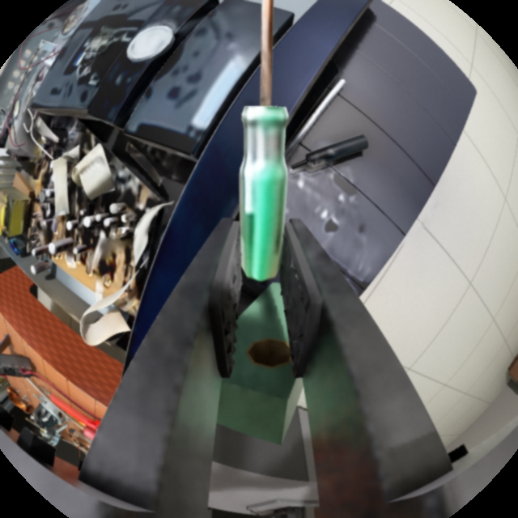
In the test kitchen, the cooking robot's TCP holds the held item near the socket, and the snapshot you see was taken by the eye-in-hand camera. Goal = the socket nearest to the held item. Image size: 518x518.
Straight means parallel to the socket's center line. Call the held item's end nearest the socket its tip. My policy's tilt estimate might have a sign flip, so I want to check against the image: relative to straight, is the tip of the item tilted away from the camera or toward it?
The tip is tilted away from the camera.

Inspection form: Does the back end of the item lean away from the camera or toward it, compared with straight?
The back end leans 25° toward the camera.

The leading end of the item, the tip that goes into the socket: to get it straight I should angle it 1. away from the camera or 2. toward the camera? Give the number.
2

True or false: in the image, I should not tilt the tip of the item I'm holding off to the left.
True

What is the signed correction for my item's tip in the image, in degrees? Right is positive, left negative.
2°

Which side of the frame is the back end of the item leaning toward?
Right

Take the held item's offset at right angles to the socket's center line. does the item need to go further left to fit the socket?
no

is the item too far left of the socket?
yes
